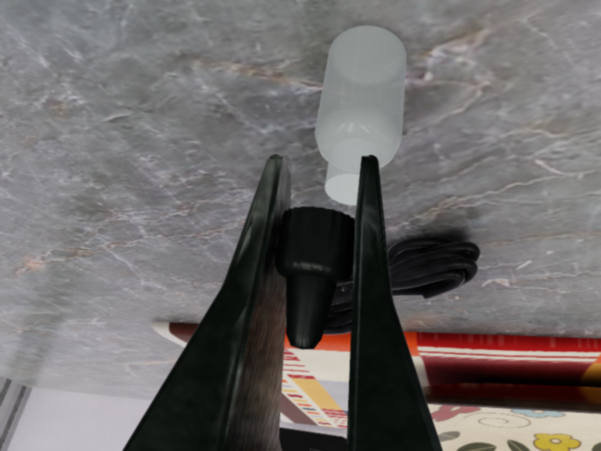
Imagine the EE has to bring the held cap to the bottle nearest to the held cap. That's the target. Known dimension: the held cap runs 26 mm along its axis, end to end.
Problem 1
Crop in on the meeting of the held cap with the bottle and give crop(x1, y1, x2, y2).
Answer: crop(160, 100, 440, 380)
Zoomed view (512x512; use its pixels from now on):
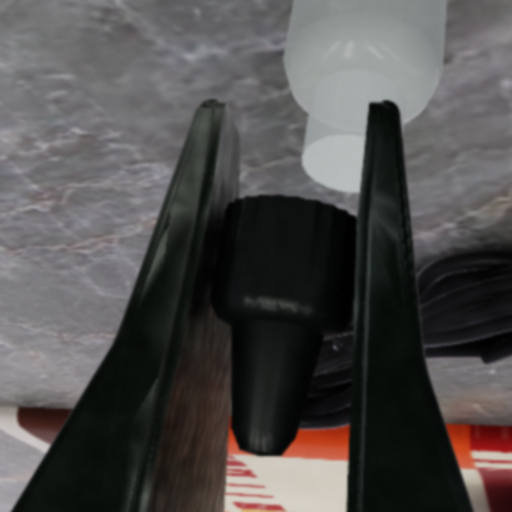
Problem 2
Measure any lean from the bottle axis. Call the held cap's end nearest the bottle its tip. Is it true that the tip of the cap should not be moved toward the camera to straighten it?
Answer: Yes
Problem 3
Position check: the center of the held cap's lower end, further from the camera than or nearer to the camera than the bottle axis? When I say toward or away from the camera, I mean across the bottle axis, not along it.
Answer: Nearer
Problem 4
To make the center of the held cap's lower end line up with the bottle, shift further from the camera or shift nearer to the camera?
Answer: Further
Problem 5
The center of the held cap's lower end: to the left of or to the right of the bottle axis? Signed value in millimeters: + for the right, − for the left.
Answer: -5.7
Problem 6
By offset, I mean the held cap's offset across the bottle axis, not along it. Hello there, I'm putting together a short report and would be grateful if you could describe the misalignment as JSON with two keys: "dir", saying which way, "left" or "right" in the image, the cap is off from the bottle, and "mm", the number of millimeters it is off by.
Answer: {"dir": "left", "mm": 5.7}
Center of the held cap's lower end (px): [293, 218]
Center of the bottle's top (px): [350, 164]
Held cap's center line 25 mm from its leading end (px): [261, 447]
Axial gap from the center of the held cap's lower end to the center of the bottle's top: 10.3 mm
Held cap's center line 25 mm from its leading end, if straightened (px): [261, 435]
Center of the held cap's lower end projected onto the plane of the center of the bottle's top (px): [304, 143]
